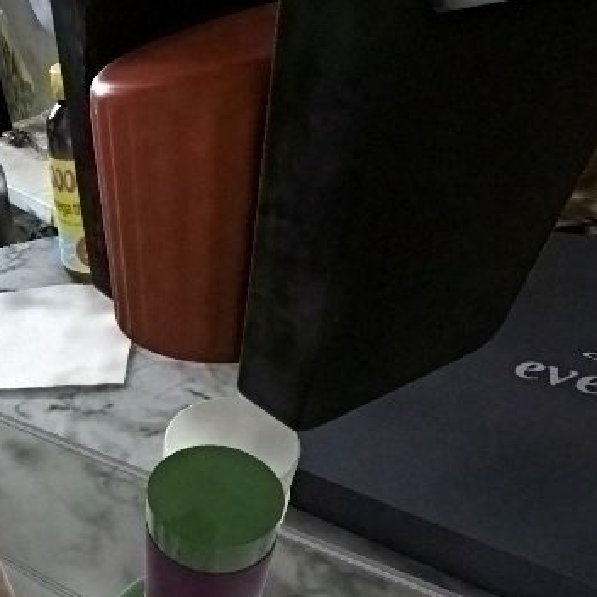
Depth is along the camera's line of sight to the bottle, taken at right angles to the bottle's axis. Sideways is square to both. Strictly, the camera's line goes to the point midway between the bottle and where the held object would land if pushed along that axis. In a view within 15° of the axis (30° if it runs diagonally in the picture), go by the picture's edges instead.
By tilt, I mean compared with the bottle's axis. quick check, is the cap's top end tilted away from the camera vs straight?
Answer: yes
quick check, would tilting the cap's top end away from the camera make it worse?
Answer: yes
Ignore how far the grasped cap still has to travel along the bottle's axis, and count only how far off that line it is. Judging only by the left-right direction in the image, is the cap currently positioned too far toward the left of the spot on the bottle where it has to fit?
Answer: Yes
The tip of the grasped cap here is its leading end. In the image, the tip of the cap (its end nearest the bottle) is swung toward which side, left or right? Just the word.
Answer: right
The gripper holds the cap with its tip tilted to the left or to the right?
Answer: The tip is tilted to the right.
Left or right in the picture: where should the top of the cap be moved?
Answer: Right
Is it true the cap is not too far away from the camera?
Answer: Yes
